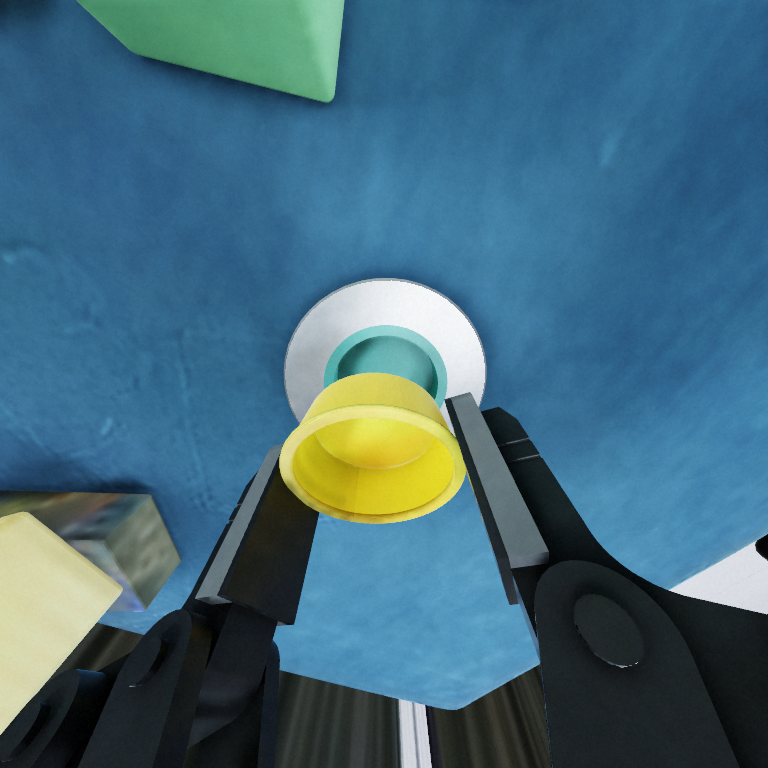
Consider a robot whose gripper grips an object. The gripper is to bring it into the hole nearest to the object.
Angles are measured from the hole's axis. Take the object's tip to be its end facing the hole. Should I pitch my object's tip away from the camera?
Yes.
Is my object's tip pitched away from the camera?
No.
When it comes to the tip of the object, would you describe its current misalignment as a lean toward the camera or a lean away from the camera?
Toward
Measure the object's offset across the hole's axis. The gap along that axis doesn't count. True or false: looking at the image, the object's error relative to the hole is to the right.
False
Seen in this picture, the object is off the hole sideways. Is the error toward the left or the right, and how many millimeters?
Toward the left, 4 mm
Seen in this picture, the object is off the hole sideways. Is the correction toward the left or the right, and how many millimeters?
Toward the right, 4 mm
